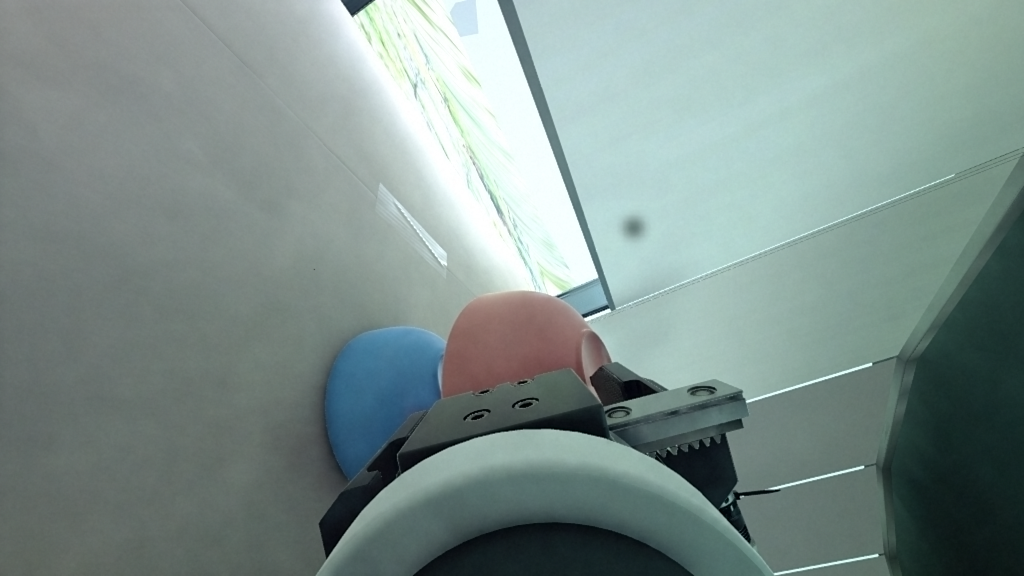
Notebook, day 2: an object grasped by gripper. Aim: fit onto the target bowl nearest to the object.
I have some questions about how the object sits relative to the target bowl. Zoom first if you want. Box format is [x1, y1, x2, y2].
[350, 230, 660, 540]
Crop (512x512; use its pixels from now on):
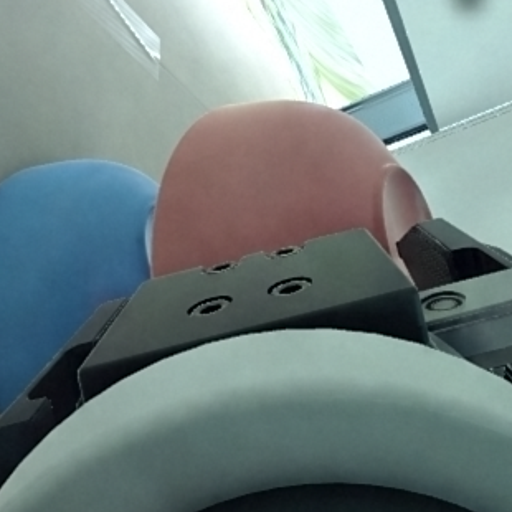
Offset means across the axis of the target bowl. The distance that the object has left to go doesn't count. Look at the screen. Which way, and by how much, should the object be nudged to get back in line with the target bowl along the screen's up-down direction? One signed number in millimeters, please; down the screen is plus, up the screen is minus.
-18.6 mm
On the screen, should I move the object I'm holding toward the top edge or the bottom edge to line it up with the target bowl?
top
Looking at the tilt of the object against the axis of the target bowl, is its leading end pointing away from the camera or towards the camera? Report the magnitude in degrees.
16° away
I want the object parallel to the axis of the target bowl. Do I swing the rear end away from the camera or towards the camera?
away
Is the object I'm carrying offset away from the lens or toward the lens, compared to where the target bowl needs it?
It's offset toward the lens.
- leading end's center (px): (276, 265)
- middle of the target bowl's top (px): (176, 255)
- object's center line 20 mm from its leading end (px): (319, 258)
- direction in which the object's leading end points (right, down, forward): [-0.81, 0.31, 0.50]
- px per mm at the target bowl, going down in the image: 2.2
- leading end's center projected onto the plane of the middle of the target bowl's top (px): (161, 306)
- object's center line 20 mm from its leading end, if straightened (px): (322, 249)
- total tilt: 17°
